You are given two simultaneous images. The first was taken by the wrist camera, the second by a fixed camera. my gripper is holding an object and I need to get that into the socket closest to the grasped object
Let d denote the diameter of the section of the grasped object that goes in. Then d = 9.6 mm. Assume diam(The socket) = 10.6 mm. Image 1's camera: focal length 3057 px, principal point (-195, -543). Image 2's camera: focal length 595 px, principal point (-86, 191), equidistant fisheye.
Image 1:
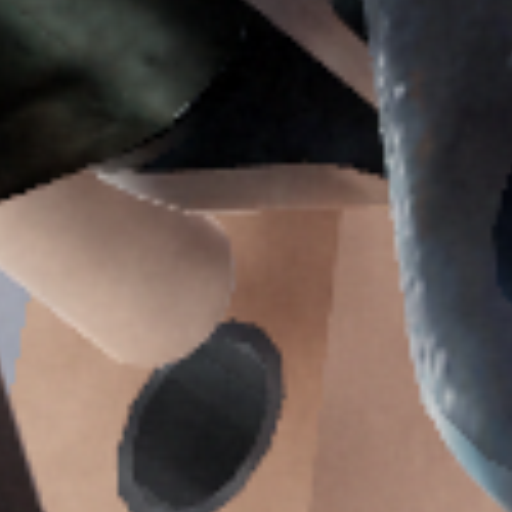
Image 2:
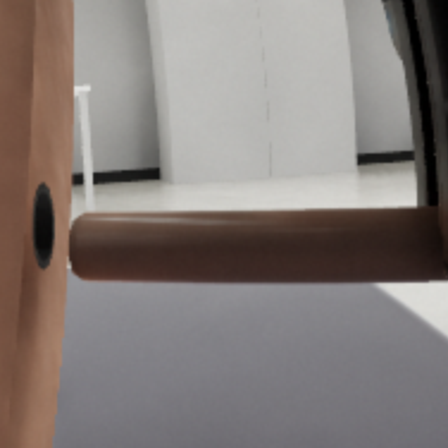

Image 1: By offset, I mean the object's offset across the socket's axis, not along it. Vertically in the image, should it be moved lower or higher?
Lower
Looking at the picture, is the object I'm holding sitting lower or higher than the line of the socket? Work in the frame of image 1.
higher
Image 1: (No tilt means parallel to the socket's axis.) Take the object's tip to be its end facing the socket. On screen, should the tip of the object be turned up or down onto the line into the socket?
up
